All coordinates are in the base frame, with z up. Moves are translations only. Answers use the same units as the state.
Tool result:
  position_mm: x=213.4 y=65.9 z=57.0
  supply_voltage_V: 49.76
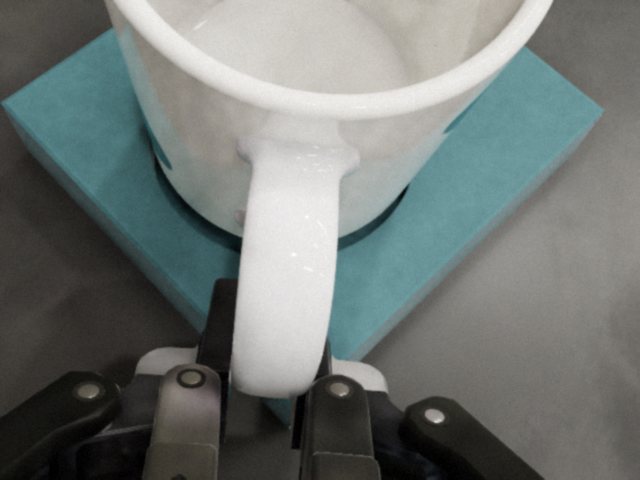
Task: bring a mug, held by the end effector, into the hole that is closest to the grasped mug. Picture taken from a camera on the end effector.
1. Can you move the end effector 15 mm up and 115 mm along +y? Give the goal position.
x=213.4 y=180.9 z=72.0

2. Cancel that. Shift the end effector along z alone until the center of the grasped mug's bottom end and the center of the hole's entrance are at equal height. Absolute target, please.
x=213.4 y=65.9 z=43.5
